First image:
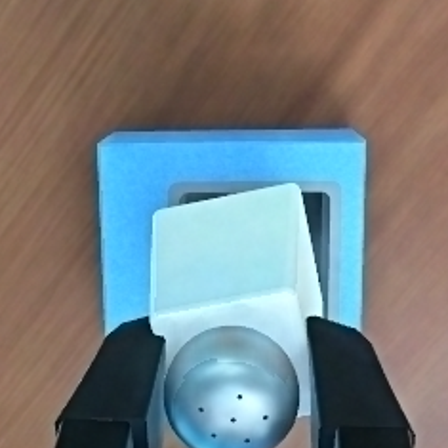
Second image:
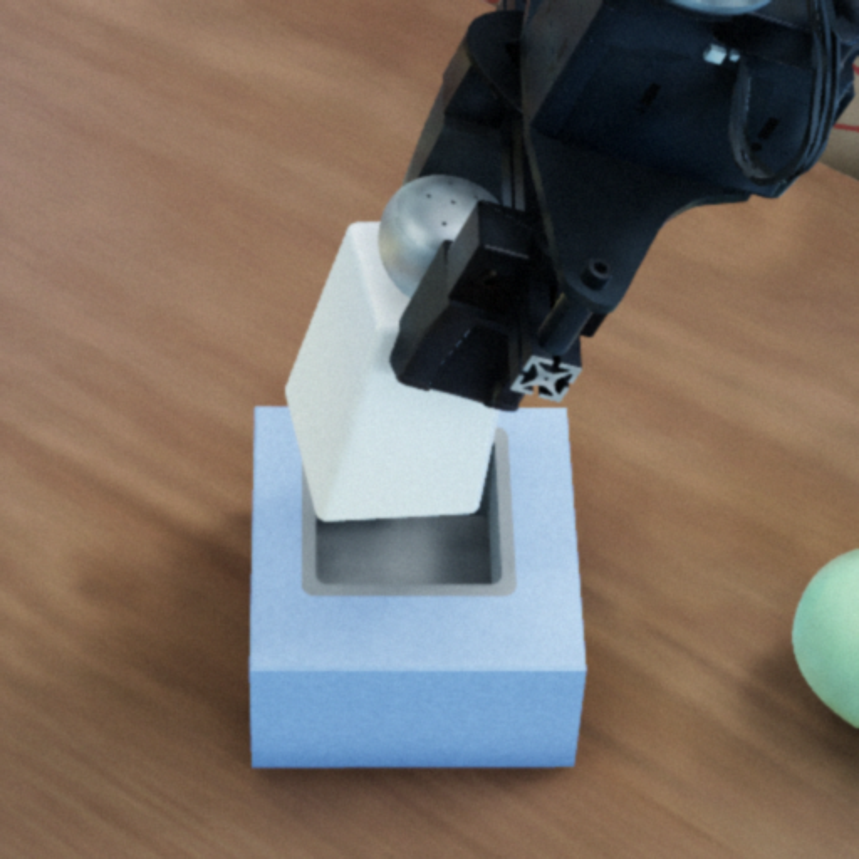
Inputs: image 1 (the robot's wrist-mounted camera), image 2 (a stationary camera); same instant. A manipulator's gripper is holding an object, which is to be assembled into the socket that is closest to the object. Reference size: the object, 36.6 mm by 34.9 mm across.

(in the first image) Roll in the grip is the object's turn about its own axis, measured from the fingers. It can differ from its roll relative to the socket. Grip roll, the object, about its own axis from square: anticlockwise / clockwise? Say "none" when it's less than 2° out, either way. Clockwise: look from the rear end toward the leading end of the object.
anticlockwise

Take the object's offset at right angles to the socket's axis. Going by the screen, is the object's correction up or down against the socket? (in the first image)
The correction is down on the screen.

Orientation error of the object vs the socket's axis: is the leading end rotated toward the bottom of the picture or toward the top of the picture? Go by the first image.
up

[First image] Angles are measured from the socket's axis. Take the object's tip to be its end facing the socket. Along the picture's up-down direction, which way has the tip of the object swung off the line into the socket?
Upward

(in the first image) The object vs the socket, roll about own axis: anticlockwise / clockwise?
anticlockwise

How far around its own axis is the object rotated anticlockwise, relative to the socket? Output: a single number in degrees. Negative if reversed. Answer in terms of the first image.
11.7
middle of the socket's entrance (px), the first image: [254, 262]
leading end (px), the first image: [239, 259]
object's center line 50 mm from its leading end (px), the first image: [237, 355]
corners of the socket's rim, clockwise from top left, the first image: [179, 192], [330, 191], [327, 330], [181, 330]
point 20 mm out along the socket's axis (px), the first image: [255, 280]
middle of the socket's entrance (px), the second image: [407, 509]
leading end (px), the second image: [379, 451]
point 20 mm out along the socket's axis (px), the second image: [409, 448]
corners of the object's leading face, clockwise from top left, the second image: [282, 388], [440, 381], [479, 516], [316, 524]
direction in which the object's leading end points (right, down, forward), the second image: [-0.20, 0.64, 0.74]
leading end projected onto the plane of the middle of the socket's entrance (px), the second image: [377, 523]
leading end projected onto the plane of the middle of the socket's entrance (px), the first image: [239, 240]
